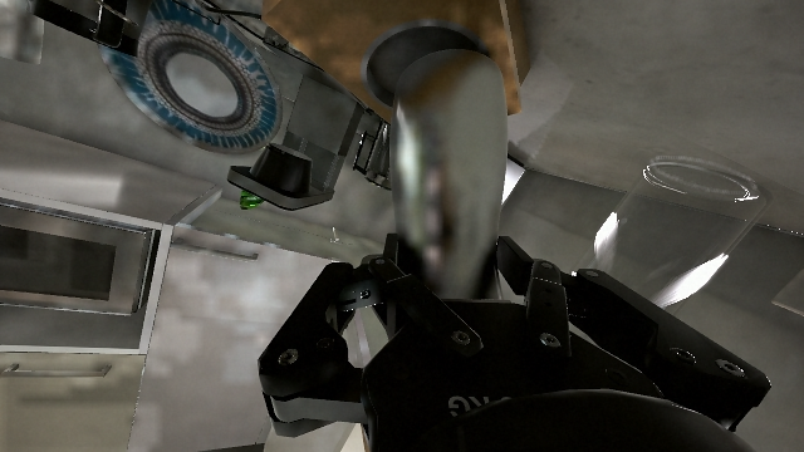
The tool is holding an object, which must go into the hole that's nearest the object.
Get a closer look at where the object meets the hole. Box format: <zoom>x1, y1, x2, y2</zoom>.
<zoom>220, 0, 600, 380</zoom>
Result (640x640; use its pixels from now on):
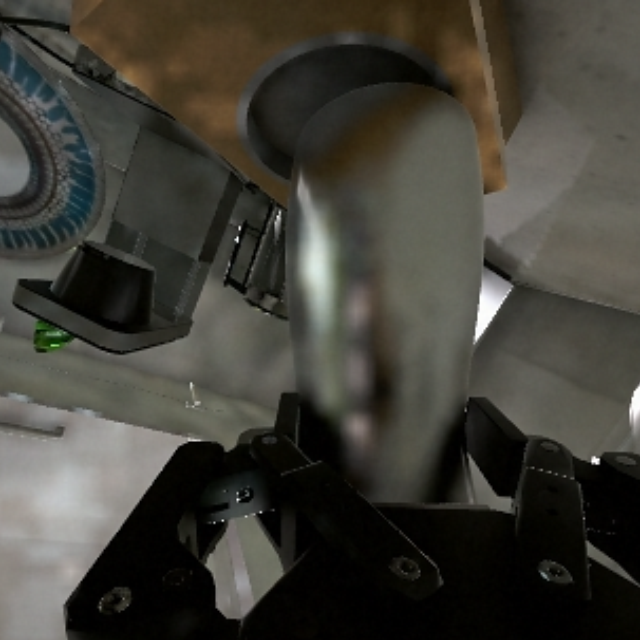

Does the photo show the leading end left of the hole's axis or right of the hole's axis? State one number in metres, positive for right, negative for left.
0.0178

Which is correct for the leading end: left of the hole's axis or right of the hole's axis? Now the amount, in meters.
Right, 0.0178 m

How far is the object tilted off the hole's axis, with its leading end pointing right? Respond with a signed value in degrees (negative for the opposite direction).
1

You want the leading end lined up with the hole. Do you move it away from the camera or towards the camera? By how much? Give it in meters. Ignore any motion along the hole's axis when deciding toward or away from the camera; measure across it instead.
Towards, 0.0062 m

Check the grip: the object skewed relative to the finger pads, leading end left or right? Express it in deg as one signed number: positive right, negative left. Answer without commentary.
1

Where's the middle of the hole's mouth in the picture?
(342, 135)

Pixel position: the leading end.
(382, 150)

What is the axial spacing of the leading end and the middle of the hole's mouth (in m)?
0.0044 m

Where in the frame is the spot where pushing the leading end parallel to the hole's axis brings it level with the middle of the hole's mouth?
(382, 141)
